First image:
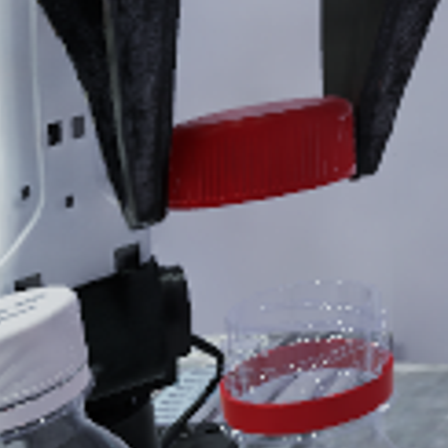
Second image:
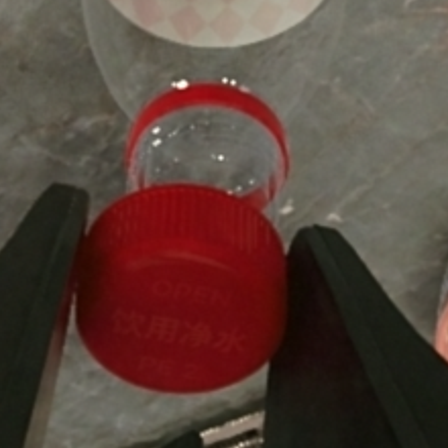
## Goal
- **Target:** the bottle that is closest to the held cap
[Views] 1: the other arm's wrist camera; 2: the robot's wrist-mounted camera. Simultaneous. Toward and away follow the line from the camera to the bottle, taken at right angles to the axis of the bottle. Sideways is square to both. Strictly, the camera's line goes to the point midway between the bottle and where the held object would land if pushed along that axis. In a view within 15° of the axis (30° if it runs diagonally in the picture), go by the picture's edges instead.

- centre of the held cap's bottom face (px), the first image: (260, 186)
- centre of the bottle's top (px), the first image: (302, 302)
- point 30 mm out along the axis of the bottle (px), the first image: (300, 121)
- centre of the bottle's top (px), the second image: (205, 213)
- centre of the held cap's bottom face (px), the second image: (183, 264)
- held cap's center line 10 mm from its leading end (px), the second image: (180, 316)
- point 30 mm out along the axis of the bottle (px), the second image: (199, 361)
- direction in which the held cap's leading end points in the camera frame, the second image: [0.02, -0.58, 0.82]
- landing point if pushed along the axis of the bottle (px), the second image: (189, 176)
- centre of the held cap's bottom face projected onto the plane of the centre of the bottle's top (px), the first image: (264, 298)
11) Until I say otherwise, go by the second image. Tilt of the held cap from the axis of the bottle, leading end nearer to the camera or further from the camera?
further
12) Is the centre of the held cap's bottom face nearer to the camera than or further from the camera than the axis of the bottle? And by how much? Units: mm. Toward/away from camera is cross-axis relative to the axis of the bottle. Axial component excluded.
7.6 mm nearer
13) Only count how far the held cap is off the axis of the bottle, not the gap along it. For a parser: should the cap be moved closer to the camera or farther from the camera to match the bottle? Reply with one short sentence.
It should be moved farther from the camera.
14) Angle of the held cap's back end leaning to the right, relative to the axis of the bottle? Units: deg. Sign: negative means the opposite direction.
1
